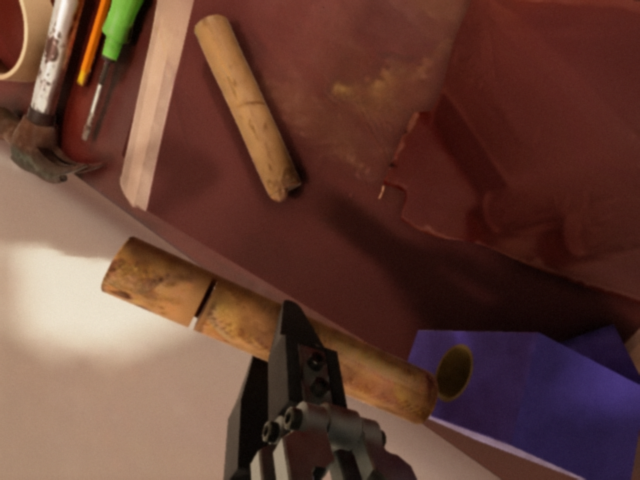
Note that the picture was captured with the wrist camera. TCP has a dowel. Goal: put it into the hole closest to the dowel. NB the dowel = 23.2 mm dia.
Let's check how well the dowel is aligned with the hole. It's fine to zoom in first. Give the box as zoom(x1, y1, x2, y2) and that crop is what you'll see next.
zoom(270, 270, 480, 480)
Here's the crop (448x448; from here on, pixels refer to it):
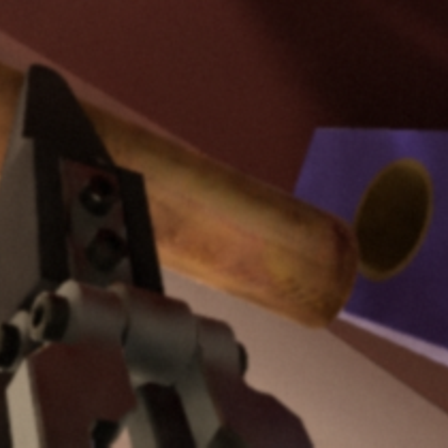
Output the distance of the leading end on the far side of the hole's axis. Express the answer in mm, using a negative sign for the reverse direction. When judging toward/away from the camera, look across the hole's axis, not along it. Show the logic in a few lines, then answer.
Leading end at (326, 273), hole at (390, 218)
Gap along the axis ≈ 16.1 mm
Pushed straight in, it lands at (390, 302)
Its miss has a component of 29.4 px closer to the camera
Scale that way ≈ 2.76 px/mm
Offset = 29.4 / 2.76 = 10.7 mm
Answer: -10.7
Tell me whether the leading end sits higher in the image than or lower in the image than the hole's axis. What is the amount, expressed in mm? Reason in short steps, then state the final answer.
Leading end at (326, 273), hole at (390, 218)
Gap along the axis ≈ 16.1 mm
Pushed straight in, it lands at (390, 302)
Its miss has a component of 76.5 px down in the image
Scale that way ≈ 4.68 px/mm
Offset = 76.5 / 4.68 = 16.3 mm
Answer: lower, 16.3 mm
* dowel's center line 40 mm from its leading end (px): (160, 199)
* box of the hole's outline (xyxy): [355, 165, 428, 273]
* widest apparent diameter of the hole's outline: 113 px
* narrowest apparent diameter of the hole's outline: 65 px
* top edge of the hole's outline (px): (410, 165)
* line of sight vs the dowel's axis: 59°
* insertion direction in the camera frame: [0.87, 0.45, 0.19]
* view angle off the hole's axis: 57°
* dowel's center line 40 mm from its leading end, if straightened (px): (160, 197)
